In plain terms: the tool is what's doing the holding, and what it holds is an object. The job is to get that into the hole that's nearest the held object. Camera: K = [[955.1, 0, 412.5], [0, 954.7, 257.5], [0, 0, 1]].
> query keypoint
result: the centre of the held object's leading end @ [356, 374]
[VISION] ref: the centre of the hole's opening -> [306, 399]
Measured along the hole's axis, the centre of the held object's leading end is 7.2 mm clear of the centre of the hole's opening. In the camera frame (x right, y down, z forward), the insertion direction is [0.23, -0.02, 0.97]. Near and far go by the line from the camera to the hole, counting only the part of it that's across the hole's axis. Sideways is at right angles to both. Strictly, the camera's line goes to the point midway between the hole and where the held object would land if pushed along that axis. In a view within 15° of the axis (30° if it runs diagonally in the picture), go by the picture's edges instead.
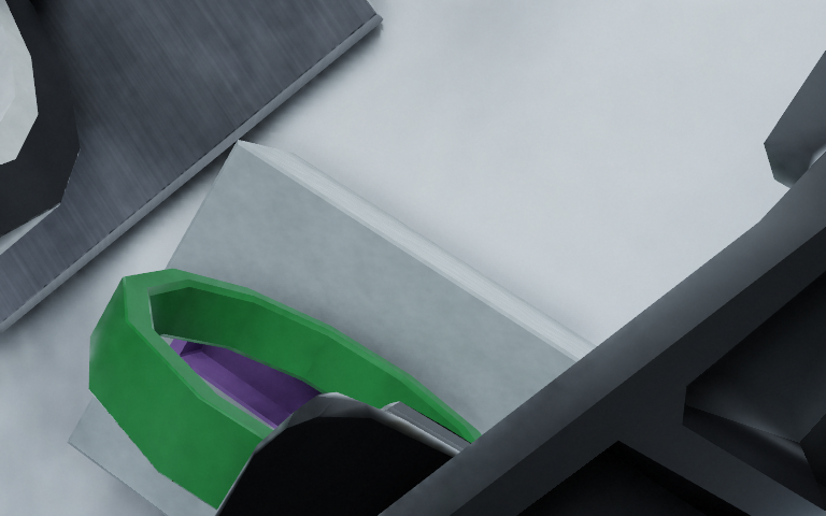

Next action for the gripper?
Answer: Tilt the object's tail end 3.9° toward the top of the picture and 3.3° further from the camera, pivoting on its leading end. Move the object 15.1 mm further from the camera. Then push it straight in.
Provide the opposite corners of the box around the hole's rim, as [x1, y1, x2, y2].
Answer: [178, 290, 442, 512]
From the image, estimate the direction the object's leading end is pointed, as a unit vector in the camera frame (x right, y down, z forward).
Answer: [0.15, -0.06, 0.99]
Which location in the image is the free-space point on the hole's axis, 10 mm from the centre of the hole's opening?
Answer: [289, 407]
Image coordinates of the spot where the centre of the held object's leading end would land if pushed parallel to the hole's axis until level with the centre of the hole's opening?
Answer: [366, 370]
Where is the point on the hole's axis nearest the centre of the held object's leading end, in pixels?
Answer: [294, 404]
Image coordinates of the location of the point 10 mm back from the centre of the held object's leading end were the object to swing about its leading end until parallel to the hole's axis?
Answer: [342, 382]
